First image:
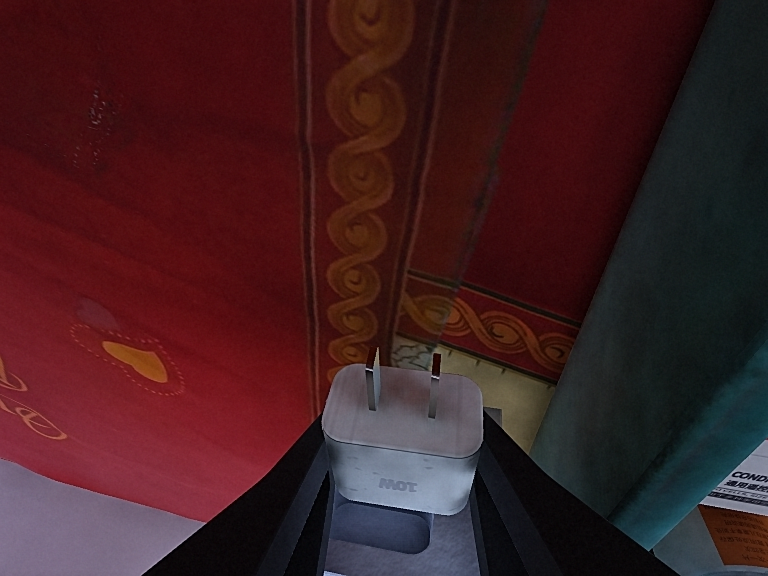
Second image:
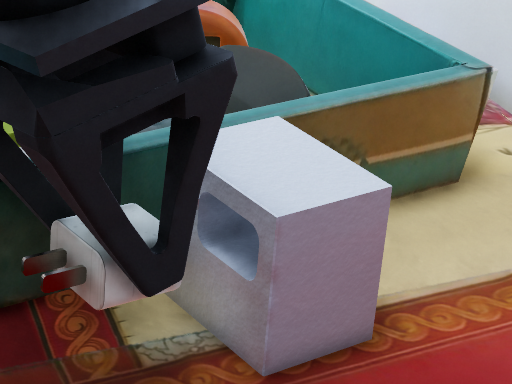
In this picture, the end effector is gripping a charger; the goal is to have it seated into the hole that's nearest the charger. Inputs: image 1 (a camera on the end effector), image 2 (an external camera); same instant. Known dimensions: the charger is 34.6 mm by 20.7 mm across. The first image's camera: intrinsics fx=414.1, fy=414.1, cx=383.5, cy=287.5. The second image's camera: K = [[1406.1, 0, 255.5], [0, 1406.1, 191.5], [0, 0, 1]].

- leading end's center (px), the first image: (402, 469)
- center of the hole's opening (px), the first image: (375, 507)
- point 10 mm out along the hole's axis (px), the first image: (374, 492)
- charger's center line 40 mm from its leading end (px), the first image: (403, 378)
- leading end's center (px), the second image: (155, 245)
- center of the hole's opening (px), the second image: (227, 235)
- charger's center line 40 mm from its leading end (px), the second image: (49, 271)
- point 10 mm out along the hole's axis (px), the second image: (202, 242)
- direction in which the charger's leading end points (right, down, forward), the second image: [0.80, -0.19, 0.57]
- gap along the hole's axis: 23.4 mm
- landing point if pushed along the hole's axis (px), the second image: (213, 229)
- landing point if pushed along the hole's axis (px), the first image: (402, 506)
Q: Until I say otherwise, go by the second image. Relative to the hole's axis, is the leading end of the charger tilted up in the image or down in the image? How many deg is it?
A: down, 1 deg
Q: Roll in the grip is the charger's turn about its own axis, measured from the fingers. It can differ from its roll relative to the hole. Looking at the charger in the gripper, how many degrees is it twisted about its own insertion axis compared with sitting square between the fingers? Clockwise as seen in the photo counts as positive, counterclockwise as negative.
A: 8°
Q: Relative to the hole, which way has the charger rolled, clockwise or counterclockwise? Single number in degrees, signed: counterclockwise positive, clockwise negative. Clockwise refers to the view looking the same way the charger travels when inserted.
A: 1
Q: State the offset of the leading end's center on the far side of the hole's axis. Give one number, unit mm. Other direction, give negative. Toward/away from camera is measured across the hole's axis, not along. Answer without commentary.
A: 7.5
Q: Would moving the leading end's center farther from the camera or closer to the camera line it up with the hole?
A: closer
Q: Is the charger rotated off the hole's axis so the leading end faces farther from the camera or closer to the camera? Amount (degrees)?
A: farther, 1 deg
